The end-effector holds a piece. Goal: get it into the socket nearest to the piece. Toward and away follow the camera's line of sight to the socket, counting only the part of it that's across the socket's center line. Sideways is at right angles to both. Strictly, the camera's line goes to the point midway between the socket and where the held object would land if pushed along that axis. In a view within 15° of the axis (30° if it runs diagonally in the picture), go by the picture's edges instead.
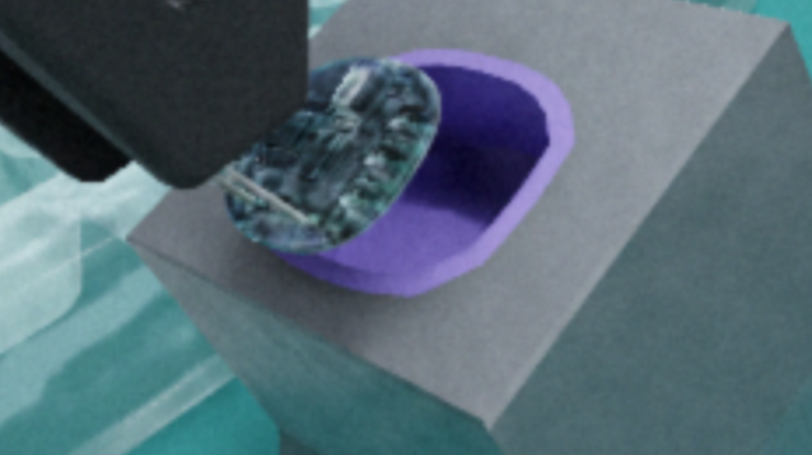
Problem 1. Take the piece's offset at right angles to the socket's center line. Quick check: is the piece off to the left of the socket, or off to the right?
It's off to the left.

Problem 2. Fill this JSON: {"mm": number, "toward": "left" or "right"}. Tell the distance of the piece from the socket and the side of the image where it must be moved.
{"mm": 5.6, "toward": "right"}

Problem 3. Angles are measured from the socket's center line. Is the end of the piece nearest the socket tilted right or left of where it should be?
right

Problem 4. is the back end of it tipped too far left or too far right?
left

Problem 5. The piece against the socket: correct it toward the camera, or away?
away

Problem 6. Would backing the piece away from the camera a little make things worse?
No
